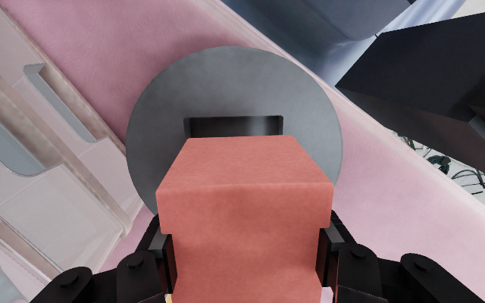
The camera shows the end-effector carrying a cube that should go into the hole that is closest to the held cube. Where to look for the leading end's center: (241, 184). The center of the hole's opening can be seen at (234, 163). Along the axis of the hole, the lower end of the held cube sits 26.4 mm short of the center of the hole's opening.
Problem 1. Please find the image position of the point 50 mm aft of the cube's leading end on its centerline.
(244, 230)

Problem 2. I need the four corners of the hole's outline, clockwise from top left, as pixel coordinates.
(182, 117), (283, 115), (280, 203), (192, 205)

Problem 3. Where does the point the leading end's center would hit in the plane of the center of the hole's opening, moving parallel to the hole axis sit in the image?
(241, 168)

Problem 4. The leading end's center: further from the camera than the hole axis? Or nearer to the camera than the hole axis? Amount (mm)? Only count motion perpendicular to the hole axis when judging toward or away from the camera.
Further, 4.1 mm

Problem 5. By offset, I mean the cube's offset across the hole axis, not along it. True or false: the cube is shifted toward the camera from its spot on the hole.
False

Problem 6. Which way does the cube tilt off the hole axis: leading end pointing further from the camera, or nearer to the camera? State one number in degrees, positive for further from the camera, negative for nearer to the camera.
1

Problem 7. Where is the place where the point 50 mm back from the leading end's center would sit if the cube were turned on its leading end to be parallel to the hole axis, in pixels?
(241, 231)
